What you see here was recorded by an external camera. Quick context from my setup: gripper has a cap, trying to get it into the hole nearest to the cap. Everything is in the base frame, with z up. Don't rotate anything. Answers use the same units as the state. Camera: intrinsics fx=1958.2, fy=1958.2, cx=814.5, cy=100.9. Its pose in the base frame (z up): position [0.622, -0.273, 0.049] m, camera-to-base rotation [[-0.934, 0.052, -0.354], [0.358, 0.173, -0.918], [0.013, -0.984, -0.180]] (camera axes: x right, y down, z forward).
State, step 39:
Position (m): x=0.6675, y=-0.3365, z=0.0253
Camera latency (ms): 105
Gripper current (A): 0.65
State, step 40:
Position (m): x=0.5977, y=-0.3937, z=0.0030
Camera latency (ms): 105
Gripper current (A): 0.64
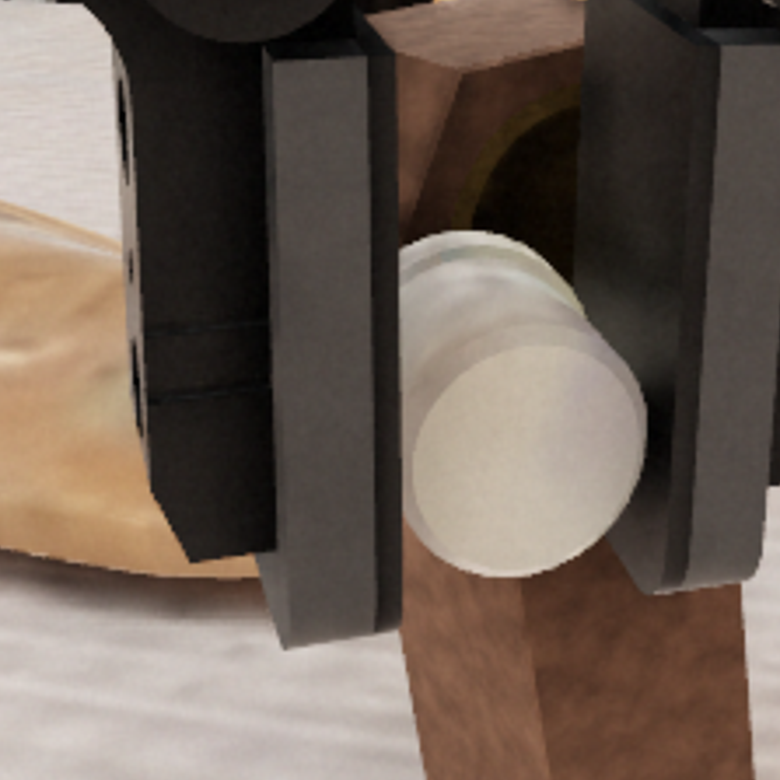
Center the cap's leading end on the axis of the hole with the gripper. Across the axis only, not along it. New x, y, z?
x=0.5844, y=-0.3977, z=0.0073
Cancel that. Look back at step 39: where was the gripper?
x=0.6675, y=-0.3365, z=0.0253
